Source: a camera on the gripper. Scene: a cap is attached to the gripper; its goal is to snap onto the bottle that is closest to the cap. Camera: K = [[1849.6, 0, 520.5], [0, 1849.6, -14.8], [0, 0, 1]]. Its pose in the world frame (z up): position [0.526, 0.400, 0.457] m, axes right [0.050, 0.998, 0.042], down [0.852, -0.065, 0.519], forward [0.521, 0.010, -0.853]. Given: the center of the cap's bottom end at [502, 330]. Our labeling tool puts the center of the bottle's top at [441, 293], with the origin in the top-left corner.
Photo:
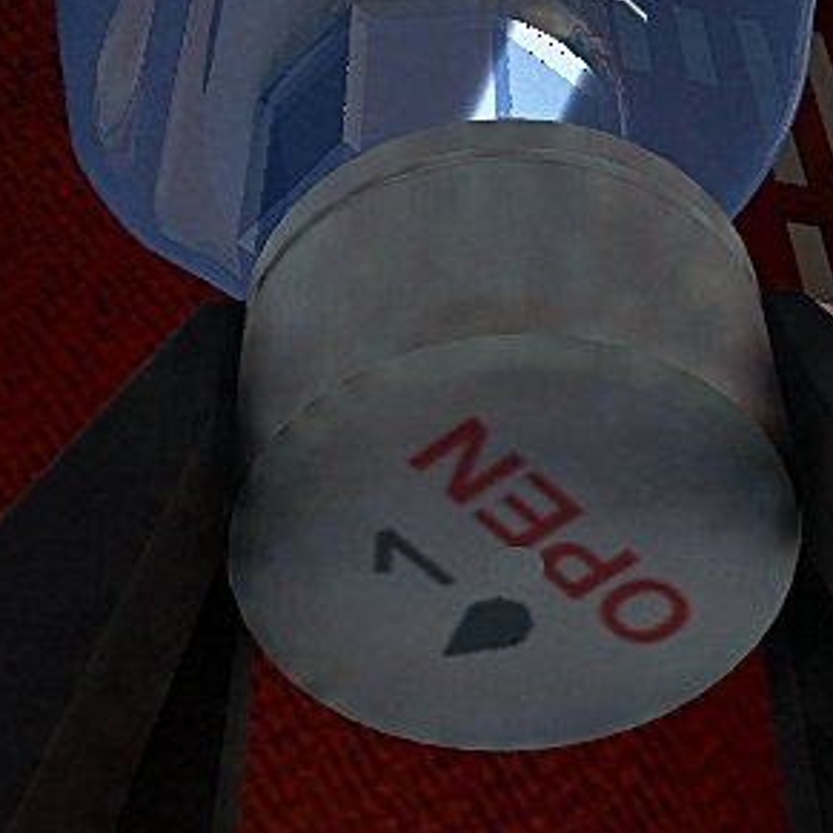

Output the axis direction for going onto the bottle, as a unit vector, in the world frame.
[0.00, 0.00, -1.00]

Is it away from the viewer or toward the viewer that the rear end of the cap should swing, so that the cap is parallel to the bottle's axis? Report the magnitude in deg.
Away, 2.4°

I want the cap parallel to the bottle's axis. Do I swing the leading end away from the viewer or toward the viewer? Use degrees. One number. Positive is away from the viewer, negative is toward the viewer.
-2.4

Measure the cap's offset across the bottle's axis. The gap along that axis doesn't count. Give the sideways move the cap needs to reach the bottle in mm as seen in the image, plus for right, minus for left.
-4 mm

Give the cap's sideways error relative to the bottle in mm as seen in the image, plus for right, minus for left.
+4 mm

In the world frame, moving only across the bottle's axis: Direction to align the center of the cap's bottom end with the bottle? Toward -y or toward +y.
-y

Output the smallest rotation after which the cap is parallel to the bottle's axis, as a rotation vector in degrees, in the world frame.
[0, 2, 0]

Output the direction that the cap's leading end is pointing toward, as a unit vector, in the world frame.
[0.04, -0.01, -1.00]
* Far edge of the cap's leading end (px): [506, 519]
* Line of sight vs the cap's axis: 39.5°
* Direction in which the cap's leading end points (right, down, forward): [-0.05, -0.48, 0.87]
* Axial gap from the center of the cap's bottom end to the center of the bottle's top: 3 mm
